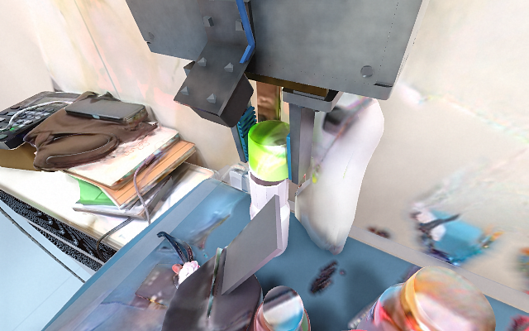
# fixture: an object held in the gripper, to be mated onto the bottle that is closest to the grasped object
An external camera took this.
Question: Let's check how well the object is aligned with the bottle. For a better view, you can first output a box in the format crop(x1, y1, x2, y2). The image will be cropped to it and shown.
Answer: crop(200, 120, 300, 220)
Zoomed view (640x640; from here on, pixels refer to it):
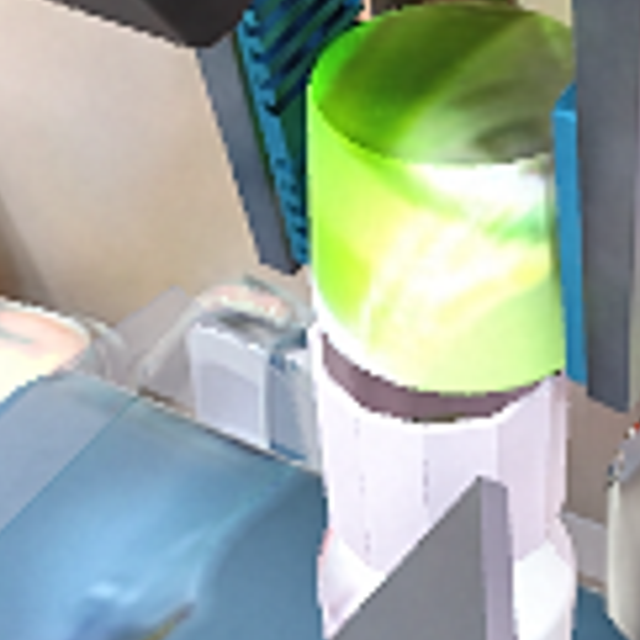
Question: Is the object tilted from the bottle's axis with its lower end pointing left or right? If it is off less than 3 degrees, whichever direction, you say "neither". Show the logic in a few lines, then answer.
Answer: Lower end at [463, 289]
30 mm back along its center line: [462, 103]
If it were straight, that would be at [461, 103]
The difference has a component of 0.3 px right
At about 8.26 px/mm, that's 0.3 / 8.26 = 0.0 mm
Its back end leans asin(0.0 / 30) = 0° that way
So: neither
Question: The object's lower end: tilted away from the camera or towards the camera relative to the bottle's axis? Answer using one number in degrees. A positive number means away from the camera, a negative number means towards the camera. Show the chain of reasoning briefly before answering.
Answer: Lower end at [463, 289]
30 mm back along its center line: [462, 103]
If it were straight, that would be at [461, 103]
The difference has a component of 0.2 px away from the camera
At about 4.64 px/mm, that's 0.2 / 4.64 = 0.0 mm
Its back end leans asin(0.0 / 30) = 0° that way
So: 0
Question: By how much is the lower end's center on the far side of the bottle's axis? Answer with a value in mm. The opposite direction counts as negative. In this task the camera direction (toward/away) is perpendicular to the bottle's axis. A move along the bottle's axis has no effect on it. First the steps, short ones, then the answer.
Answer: Lower end at [463, 289], bottle at [437, 337]
Gap along the axis ≈ 2.3 mm
Pushed straight on, it lands at [463, 302]
Its miss has a component of 34.6 px away from the camera
Scale that way ≈ 5.03 px/mm
Offset = 34.6 / 5.03 = 6.9 mm
So: +6.9
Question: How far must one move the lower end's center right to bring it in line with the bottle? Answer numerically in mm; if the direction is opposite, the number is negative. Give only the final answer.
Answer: -3.5
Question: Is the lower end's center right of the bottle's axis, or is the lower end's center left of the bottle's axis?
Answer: right
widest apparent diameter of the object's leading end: 302 px
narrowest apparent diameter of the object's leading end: 198 px
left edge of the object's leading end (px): [312, 292]
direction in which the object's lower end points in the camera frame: [0.03, 0.75, 0.66]
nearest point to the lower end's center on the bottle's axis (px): [437, 324]
